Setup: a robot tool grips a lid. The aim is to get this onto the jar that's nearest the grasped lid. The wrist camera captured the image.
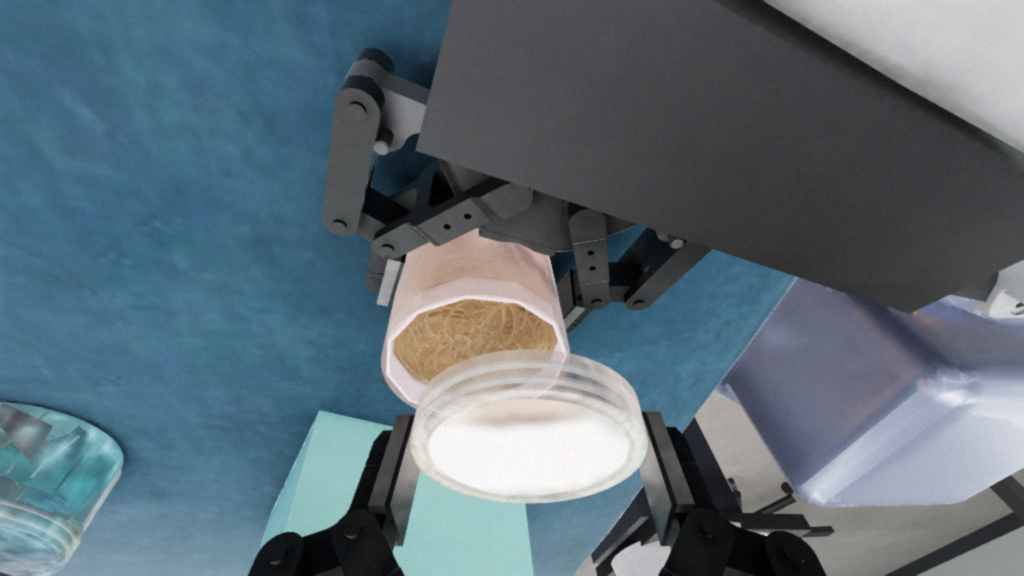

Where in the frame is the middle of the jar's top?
(474,365)
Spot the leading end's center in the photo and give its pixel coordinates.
(527,419)
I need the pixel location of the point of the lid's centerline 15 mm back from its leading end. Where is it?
(528,457)
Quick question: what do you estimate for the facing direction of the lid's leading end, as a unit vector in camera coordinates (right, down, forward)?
[0.01, -0.67, 0.74]
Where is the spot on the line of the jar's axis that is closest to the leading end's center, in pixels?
(476,418)
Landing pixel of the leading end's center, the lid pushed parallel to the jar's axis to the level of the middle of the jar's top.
(519,367)
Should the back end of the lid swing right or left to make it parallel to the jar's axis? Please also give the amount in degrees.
Right, 6°
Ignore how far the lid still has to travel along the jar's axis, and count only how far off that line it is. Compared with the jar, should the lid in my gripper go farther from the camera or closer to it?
It should go closer to the camera.
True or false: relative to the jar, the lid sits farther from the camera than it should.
True
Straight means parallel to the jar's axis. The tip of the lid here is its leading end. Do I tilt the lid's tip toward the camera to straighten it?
No.
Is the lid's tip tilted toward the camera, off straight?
Yes.
